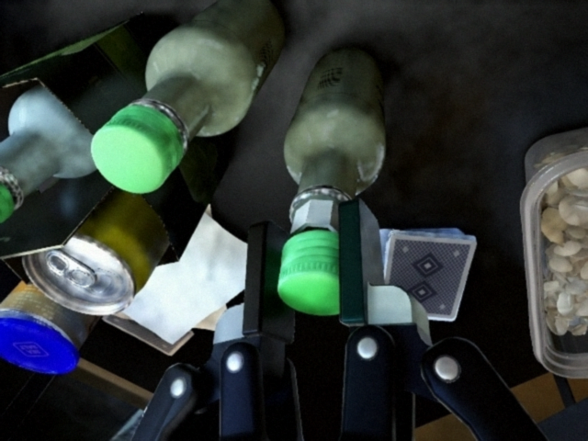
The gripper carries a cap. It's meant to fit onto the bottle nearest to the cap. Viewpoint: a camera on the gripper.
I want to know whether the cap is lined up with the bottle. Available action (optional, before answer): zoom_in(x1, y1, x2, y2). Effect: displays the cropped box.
zoom_in(270, 160, 420, 310)
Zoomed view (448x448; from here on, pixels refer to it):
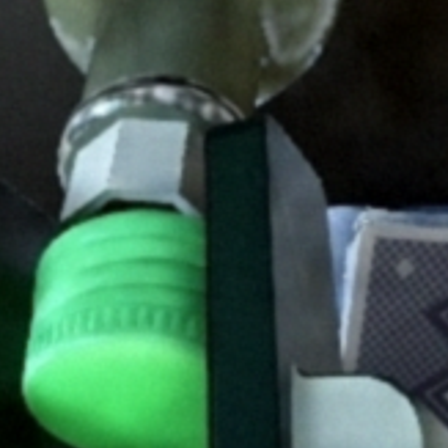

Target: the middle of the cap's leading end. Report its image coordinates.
[156, 275]

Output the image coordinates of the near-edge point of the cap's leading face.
[170, 202]

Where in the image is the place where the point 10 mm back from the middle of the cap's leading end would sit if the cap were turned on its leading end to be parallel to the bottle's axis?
[146, 338]

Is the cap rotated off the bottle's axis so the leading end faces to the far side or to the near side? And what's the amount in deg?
12° to the near side

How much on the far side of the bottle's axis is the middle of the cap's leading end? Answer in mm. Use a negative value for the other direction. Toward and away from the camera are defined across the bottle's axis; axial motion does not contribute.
-3.9

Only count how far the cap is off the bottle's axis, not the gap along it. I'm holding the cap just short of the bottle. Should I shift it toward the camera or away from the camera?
I should shift it away from the camera.

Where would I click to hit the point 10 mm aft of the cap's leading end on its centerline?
[148, 352]

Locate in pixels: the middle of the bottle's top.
[141, 256]

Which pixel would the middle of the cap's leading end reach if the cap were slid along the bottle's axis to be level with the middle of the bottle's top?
[162, 234]

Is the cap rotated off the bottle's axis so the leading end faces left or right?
Left
